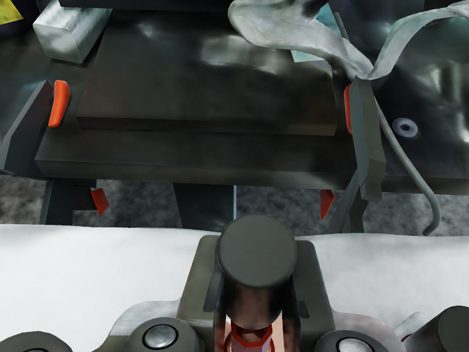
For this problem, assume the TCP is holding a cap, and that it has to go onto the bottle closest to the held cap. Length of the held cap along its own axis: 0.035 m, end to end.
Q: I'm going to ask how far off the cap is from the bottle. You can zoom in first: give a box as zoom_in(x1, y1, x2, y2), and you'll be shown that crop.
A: zoom_in(170, 182, 340, 352)
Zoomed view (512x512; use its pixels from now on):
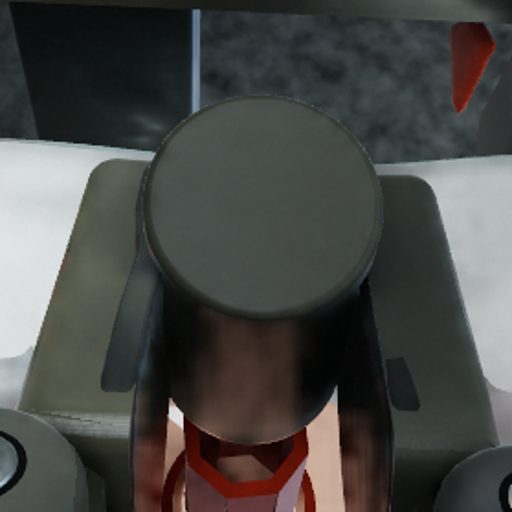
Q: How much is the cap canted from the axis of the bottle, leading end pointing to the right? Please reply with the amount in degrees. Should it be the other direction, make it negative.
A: 0.1
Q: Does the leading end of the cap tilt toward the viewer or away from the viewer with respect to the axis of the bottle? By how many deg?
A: 1.0° away
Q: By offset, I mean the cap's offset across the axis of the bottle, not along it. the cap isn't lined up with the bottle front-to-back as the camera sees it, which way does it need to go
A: forward, toward the camera
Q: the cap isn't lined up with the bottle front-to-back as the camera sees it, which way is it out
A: back, away from the camera
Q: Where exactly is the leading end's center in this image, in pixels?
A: [249, 350]
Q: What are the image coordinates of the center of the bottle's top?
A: [246, 431]
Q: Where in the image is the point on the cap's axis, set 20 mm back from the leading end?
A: [256, 273]
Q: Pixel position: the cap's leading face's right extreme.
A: [341, 360]
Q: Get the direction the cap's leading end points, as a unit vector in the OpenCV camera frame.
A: [0.01, 0.54, 0.84]
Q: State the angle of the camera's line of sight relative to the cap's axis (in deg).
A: 17.0
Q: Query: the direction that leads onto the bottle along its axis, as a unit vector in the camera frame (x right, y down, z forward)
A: [0.01, 0.56, 0.83]
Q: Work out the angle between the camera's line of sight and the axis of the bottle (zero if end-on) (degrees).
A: 14.8
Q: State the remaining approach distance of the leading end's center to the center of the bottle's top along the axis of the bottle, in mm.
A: Hard to tell from nearly end-on: about 5 to 20 mm. A look from the side would settle it.
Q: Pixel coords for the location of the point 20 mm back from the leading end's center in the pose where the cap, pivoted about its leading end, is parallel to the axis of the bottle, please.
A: [257, 269]
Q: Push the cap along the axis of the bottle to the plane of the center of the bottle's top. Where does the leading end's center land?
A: [246, 388]
